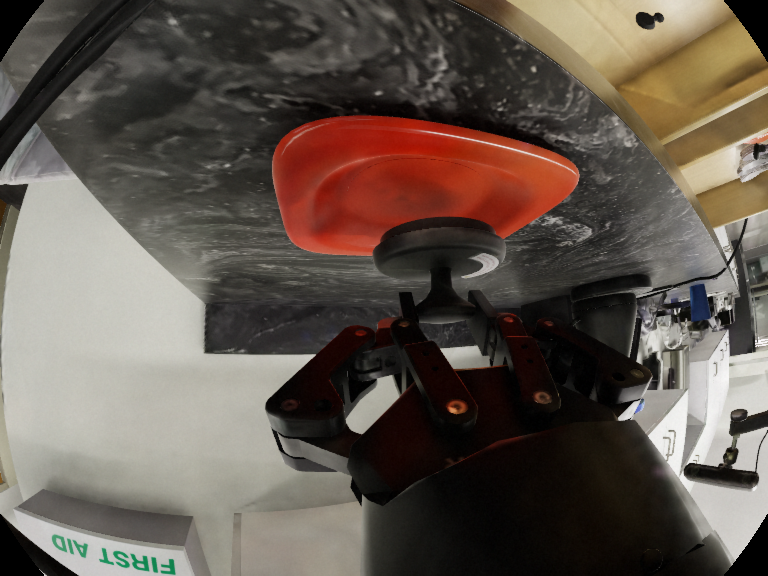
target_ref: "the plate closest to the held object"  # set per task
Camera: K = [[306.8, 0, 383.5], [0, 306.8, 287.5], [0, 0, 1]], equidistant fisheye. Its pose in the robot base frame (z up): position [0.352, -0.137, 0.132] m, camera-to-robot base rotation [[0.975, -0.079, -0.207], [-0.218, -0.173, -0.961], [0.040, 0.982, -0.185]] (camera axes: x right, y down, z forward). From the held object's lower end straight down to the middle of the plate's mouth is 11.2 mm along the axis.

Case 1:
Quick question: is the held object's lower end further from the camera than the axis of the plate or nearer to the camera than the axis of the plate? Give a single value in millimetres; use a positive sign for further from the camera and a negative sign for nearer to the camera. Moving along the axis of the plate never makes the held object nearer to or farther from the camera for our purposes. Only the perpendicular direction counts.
6.4
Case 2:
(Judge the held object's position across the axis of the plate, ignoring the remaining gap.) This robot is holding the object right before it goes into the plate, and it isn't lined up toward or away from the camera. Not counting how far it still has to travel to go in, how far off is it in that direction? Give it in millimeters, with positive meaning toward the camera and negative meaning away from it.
-6.4 mm
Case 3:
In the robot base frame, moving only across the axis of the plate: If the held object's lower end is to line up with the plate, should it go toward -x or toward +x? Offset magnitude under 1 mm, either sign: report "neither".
-x
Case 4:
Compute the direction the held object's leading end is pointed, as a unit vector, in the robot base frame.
[0.01, -0.02, -1.00]
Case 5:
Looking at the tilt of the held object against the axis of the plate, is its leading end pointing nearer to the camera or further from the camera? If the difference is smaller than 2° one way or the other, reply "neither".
neither
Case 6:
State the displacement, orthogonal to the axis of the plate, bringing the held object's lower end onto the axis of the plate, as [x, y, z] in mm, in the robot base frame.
[-11.0, 7.0, 0.0]
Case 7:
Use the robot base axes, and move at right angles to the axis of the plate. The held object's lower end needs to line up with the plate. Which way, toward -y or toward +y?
+y
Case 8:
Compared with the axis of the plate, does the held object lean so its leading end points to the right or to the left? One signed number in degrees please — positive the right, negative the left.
1
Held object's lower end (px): (438, 240)
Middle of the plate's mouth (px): (416, 220)
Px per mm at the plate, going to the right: 1.8
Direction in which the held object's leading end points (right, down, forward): [-0.03, -0.98, 0.20]
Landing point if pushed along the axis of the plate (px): (436, 222)
